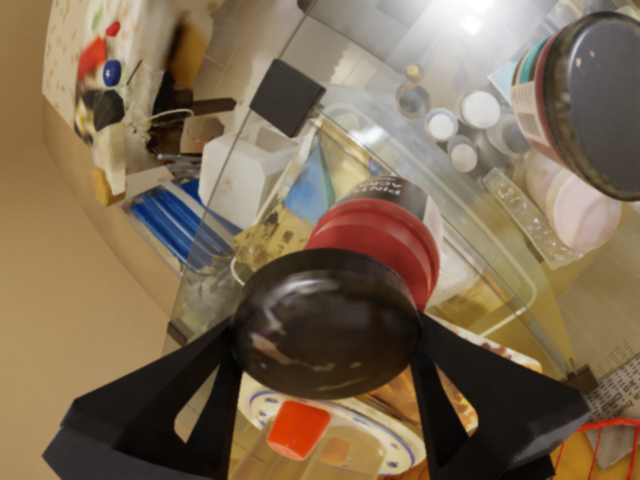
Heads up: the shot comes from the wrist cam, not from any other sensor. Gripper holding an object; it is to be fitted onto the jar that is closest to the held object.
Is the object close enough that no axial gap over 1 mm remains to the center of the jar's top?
No
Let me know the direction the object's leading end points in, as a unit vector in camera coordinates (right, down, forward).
[0.00, -0.47, 0.88]
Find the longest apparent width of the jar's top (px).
137 px
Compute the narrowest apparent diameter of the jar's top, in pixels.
107 px
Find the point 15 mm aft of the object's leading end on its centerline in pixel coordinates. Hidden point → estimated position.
(325, 356)
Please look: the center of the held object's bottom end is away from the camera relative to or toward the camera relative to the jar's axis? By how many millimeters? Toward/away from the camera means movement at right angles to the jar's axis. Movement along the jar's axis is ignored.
Away, 3 mm
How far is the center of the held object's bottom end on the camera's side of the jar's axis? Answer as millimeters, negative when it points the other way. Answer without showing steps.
-3
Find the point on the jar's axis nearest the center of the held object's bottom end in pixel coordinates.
(338, 327)
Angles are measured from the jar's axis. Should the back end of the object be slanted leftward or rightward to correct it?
It should be slanted leftward.
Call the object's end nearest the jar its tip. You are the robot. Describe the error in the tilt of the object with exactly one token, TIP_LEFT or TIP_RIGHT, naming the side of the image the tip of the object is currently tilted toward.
TIP_LEFT
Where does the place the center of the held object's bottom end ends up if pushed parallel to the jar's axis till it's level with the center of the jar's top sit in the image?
(347, 287)
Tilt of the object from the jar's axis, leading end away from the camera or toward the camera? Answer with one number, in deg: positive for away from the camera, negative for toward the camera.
8
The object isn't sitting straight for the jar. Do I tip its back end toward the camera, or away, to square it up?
Away
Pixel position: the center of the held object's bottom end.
(325, 326)
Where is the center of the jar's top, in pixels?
(359, 288)
